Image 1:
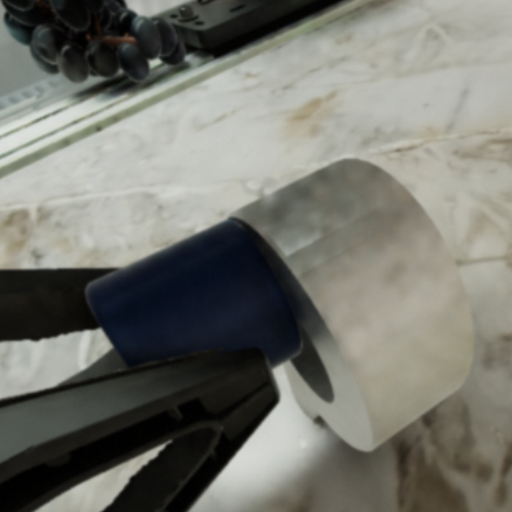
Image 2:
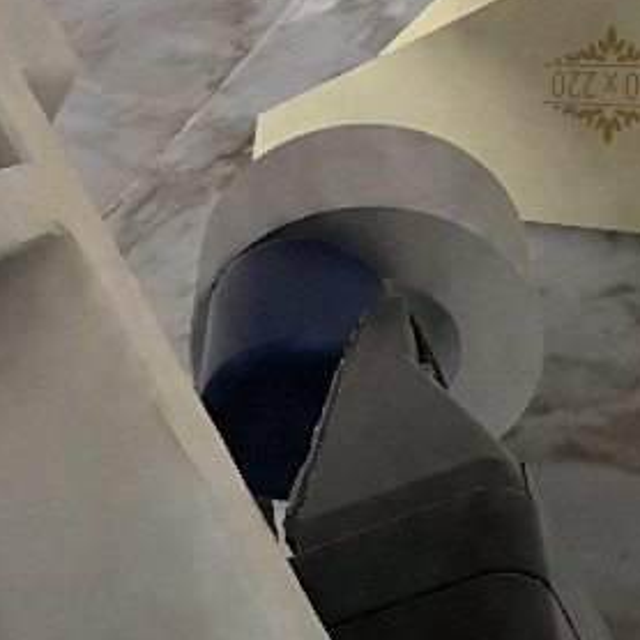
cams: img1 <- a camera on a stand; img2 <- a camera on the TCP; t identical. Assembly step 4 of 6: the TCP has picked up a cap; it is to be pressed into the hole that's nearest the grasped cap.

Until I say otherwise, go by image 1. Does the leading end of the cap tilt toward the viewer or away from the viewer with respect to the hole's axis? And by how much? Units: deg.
Away, 1°
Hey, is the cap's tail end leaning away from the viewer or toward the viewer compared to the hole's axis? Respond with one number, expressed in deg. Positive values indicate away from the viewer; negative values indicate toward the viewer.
-1
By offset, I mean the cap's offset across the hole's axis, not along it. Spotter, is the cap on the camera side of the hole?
Yes
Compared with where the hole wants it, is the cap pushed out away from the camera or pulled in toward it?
Pulled in
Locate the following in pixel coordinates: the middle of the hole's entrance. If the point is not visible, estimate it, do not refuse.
(295, 346)
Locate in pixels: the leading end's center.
(263, 292)
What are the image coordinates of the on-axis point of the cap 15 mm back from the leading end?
(189, 330)
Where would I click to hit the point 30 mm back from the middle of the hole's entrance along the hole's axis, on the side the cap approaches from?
(162, 426)
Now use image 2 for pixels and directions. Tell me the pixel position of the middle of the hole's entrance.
(368, 355)
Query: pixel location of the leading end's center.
(301, 314)
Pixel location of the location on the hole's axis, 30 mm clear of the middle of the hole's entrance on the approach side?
(375, 502)
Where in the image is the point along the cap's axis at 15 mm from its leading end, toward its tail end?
(299, 379)
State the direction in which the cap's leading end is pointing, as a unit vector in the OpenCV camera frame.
[-0.04, -0.44, 0.90]
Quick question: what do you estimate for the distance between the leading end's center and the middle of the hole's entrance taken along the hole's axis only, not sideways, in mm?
1 mm
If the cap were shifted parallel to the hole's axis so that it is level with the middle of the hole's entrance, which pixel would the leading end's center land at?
(301, 310)
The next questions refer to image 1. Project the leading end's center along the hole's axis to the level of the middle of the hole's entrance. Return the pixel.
(267, 289)
